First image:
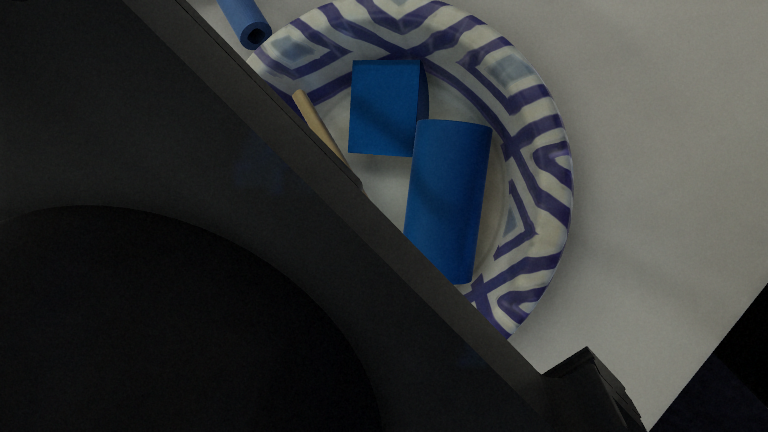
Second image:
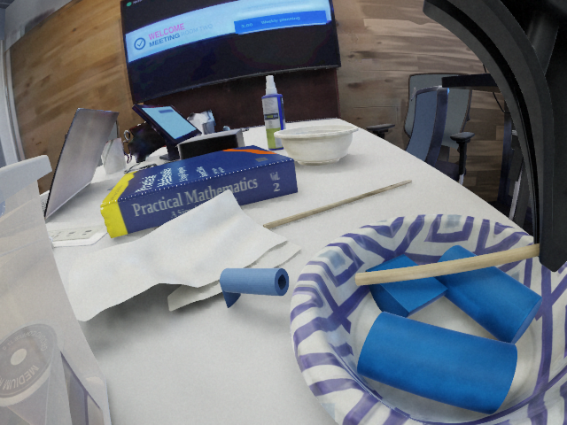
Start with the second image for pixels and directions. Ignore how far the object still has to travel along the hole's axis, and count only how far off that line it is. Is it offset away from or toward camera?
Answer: Away

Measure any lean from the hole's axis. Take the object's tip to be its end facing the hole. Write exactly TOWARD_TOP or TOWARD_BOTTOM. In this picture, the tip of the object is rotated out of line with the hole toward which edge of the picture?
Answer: TOWARD_BOTTOM

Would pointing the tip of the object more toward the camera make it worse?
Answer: No

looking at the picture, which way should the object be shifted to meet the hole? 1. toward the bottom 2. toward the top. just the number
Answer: 1

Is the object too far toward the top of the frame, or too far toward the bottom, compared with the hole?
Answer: Too far toward the top

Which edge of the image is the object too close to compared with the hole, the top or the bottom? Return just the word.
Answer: top
